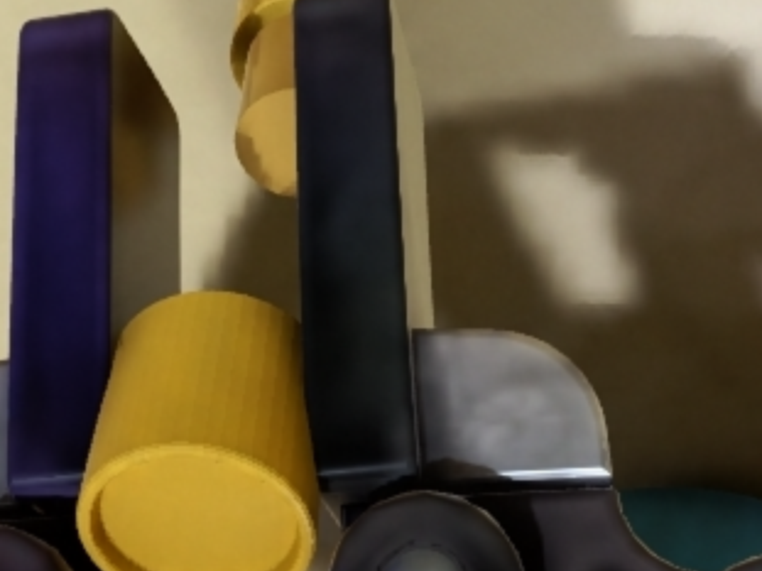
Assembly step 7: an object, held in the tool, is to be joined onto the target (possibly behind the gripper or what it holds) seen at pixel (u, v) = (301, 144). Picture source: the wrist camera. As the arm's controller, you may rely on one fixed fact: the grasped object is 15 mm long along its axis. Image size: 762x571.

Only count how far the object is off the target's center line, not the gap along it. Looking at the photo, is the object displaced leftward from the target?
Yes

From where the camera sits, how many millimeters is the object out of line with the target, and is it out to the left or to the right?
4 mm, to the left

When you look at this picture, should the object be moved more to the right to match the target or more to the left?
right

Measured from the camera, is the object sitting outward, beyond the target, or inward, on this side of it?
Inward

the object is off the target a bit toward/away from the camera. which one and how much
toward, 2 mm

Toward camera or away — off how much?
2 mm toward the camera.
